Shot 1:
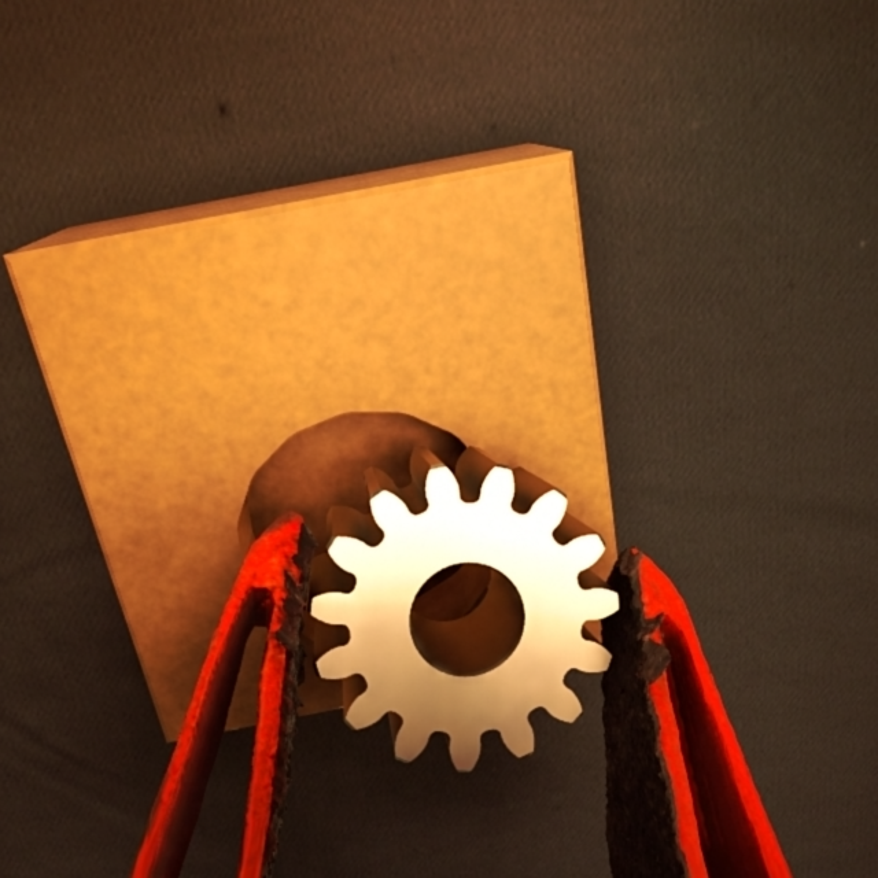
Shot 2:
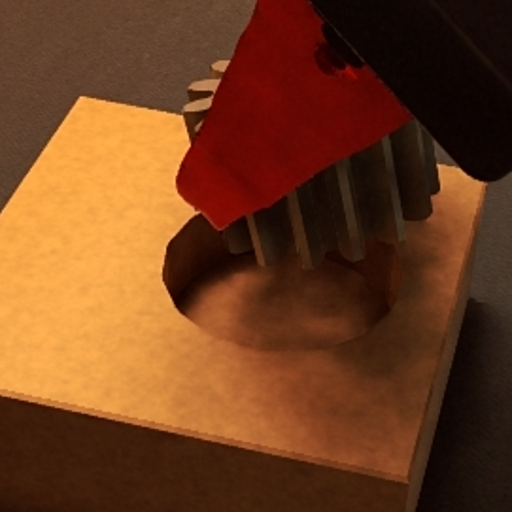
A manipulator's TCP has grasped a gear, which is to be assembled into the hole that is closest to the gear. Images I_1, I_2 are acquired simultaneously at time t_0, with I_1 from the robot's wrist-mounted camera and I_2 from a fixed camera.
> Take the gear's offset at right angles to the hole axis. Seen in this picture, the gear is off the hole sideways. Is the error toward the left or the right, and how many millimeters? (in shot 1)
Toward the right, 10.7 mm
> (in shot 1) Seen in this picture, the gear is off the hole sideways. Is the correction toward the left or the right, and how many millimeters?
Toward the left, 10.7 mm
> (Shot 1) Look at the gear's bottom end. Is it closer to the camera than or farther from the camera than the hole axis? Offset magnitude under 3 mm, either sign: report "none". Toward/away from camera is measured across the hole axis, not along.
farther
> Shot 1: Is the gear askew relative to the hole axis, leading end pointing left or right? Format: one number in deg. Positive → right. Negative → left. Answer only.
-3
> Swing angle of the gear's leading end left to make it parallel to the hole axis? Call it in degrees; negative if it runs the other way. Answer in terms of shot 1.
-3
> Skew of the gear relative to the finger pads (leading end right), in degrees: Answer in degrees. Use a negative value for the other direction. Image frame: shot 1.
0
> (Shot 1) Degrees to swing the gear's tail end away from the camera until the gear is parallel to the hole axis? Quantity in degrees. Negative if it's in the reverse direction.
14
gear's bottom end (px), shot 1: [444, 574]
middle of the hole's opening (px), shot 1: [372, 536]
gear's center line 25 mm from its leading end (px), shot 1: [467, 619]
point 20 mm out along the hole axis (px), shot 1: [376, 596]
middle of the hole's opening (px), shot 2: [283, 267]
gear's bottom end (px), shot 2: [326, 204]
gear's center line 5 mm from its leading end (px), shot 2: [321, 181]
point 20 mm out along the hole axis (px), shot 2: [286, 181]
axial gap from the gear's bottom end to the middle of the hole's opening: 8.1 mm
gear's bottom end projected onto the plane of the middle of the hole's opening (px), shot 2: [324, 237]
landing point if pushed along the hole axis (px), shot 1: [439, 552]
